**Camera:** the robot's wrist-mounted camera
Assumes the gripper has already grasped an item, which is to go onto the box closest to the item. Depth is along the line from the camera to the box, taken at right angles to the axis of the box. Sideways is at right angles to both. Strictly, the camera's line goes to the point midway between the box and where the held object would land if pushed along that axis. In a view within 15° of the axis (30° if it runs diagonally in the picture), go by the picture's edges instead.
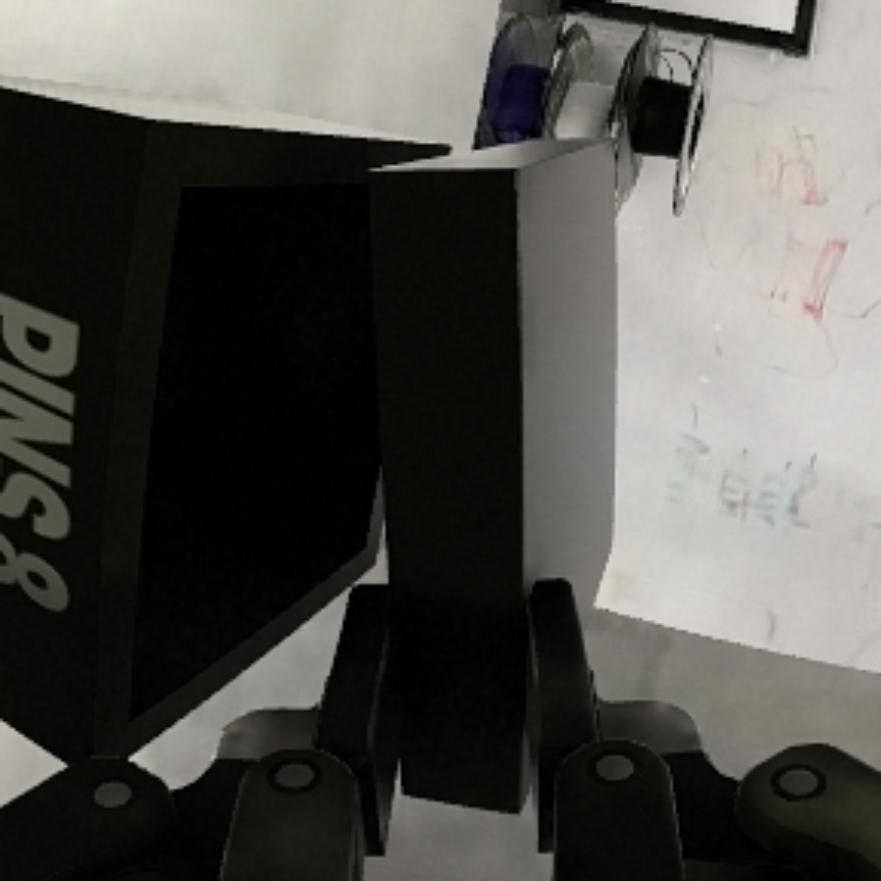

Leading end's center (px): (483, 419)
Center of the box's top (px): (298, 422)
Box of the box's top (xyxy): [93, 116, 452, 787]
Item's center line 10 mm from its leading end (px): (535, 422)
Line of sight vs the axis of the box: 64.8 deg
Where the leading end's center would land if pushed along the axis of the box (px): (362, 383)
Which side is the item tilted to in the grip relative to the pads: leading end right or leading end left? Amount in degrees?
Left, 74.1 deg
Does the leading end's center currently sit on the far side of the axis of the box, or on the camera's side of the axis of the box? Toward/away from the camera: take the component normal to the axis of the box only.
Far side
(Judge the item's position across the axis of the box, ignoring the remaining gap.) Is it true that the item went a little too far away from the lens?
Yes
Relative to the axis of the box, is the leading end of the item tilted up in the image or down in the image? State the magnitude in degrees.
Down, 11.7 deg
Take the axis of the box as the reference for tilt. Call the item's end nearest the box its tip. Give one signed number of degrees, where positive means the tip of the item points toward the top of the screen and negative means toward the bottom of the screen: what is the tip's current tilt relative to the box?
-11.7
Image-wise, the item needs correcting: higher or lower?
Lower
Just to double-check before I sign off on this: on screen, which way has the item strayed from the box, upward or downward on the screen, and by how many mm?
Upward, 10.5 mm
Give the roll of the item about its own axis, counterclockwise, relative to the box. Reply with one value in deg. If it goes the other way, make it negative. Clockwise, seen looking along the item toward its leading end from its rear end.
4.1
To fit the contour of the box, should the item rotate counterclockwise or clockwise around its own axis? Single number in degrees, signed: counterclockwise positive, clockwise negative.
-4.1
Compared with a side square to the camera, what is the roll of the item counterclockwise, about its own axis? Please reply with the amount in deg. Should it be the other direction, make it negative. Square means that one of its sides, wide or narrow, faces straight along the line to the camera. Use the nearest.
20.0
